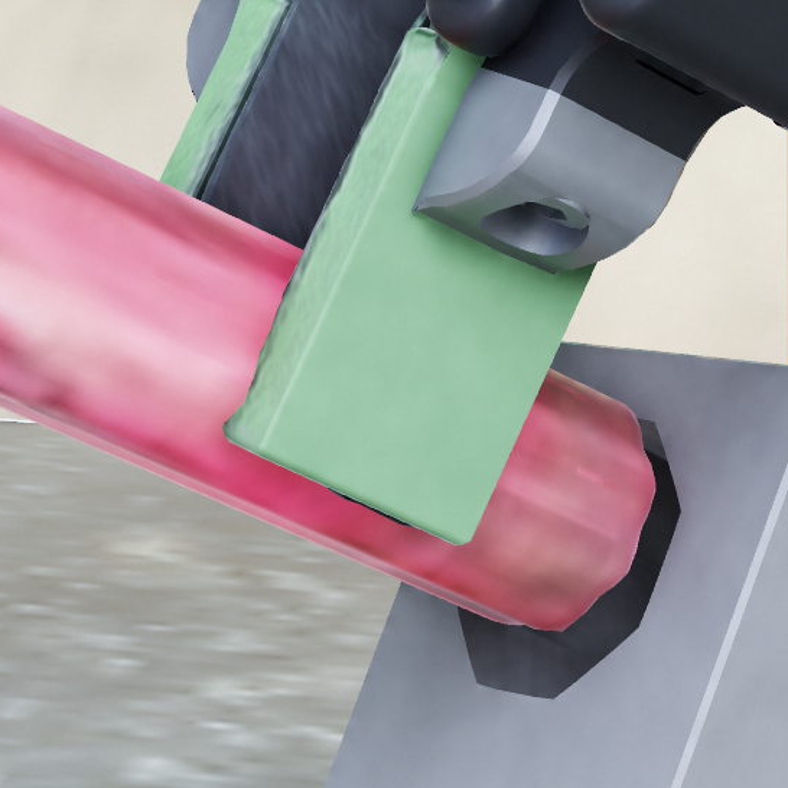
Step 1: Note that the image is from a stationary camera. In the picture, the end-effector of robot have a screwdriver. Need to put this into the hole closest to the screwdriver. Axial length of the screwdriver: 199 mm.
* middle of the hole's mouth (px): (565, 553)
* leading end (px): (581, 523)
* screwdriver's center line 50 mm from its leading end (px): (167, 335)
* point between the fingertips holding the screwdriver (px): (266, 446)
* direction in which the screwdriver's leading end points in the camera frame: [0.73, 0.35, 0.59]
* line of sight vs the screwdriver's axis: 53 deg
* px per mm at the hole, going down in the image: 10.6
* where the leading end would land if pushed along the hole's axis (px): (596, 530)
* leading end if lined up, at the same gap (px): (550, 545)
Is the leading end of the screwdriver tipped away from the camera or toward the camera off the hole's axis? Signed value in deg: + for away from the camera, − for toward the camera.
-1
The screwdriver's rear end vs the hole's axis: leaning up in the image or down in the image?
down
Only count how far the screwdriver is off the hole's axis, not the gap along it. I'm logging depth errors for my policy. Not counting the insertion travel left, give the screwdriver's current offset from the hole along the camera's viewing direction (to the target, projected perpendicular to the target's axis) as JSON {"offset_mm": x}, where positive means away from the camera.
{"offset_mm": -3}
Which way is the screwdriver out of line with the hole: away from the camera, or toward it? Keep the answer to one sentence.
It is out of line toward the camera.
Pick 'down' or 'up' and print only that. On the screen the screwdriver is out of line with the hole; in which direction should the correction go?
down
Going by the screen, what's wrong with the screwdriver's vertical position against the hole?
It's high
